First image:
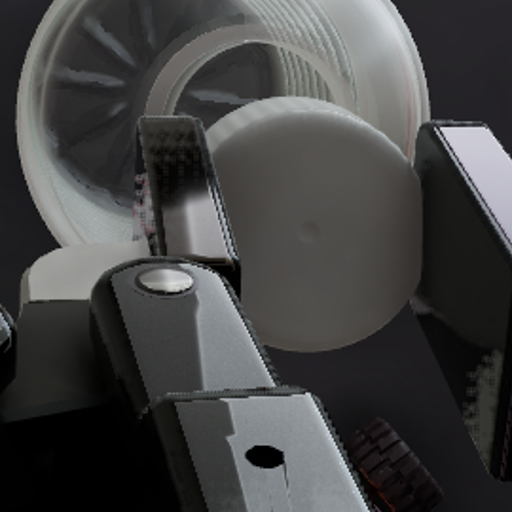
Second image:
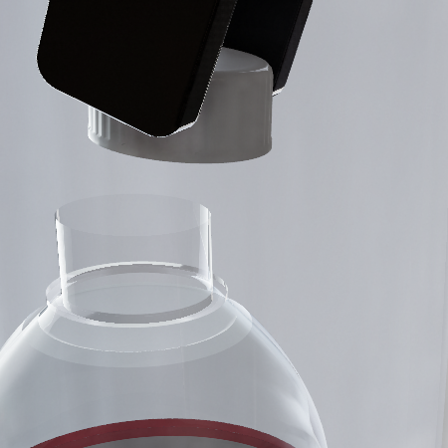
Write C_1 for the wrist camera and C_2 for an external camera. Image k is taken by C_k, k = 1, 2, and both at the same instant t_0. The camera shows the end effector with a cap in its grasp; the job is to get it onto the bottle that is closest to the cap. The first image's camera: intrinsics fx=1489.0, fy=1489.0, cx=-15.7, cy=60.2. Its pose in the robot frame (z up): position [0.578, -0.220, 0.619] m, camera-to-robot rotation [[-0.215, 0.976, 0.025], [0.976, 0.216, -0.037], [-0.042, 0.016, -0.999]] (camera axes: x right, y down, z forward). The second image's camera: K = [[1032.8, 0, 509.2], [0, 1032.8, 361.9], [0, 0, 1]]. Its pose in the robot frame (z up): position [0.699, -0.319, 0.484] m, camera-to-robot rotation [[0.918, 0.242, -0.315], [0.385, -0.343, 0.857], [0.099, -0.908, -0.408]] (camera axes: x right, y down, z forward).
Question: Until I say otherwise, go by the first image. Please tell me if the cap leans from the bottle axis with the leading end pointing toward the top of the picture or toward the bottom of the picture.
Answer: Up
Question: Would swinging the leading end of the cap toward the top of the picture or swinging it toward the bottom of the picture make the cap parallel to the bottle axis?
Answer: Down
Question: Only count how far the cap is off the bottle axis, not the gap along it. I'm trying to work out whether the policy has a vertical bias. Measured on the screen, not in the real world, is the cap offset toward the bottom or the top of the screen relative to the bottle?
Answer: Bottom
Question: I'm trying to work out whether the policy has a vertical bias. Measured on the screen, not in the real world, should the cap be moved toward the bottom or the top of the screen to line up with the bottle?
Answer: Top
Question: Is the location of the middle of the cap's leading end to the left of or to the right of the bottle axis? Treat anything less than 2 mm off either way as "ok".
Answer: ok
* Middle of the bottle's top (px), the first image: (251, 130)
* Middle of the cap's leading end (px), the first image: (289, 213)
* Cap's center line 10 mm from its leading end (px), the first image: (304, 228)
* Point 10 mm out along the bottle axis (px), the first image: (262, 135)
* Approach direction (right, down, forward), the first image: [0.04, -0.02, 1.00]
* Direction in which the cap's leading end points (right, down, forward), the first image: [0.05, -0.06, 1.00]
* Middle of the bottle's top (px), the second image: (138, 286)
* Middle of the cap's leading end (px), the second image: (182, 139)
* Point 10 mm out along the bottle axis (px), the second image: (135, 229)
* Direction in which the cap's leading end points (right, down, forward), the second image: [-0.14, 0.90, 0.42]
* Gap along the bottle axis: 25.8 mm
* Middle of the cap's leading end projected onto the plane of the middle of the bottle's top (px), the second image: (186, 292)
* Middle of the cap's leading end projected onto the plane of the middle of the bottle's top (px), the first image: (258, 190)
